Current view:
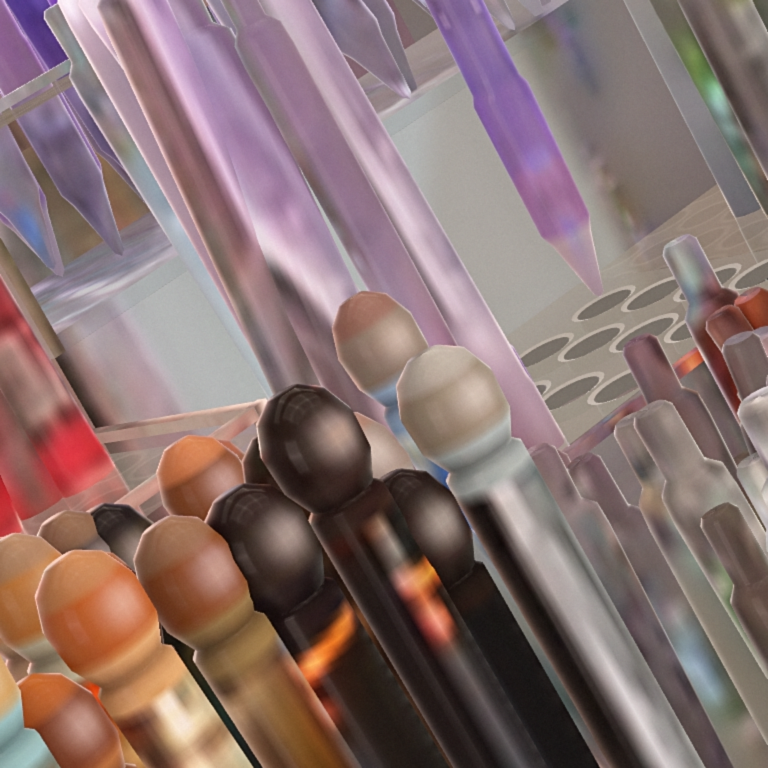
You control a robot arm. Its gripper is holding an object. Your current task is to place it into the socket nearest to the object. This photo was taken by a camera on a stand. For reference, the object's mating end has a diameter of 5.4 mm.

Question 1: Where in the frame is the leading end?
(601, 297)
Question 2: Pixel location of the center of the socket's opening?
(603, 303)
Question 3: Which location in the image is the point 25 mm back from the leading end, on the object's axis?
(544, 183)
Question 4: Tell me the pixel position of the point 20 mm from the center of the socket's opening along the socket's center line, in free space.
(555, 212)
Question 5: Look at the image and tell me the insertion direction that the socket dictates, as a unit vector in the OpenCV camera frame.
[0.47, 0.85, 0.21]
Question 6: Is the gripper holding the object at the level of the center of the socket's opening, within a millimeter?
yes
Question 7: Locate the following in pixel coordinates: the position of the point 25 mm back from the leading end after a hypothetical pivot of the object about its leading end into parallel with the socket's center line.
(541, 184)
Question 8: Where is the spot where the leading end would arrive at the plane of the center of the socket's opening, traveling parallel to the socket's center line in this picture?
(602, 300)
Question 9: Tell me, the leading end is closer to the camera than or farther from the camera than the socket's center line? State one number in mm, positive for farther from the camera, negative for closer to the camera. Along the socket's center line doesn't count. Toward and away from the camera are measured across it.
2.6
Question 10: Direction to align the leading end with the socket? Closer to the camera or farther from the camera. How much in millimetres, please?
2.6 mm closer
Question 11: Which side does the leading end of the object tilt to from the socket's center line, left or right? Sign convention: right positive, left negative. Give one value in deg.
-1
